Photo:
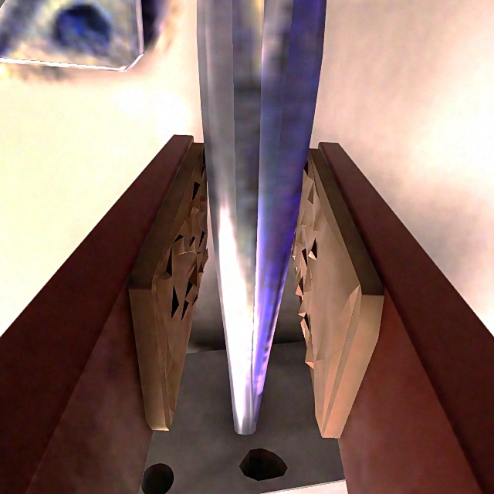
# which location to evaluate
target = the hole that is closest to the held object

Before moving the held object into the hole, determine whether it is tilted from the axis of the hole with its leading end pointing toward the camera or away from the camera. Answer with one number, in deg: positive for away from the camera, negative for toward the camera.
+1
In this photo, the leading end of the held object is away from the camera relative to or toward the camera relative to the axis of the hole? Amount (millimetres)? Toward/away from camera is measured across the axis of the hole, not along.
5.1 mm away
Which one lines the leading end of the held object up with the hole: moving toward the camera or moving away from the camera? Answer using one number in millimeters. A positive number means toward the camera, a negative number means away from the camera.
+5.1
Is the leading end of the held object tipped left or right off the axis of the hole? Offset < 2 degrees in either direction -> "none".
none
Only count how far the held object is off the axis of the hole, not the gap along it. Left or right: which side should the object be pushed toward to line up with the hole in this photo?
right
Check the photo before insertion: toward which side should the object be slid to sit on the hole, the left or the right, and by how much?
The right, 5.6 mm
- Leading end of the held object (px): (245, 429)
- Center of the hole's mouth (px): (262, 463)
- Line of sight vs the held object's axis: 31 degrees
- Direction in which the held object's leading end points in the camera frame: [-0.02, 0.84, 0.54]
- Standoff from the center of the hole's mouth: 6.8 mm
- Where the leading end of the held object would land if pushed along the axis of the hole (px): (244, 443)
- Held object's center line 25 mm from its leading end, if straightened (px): (248, 370)
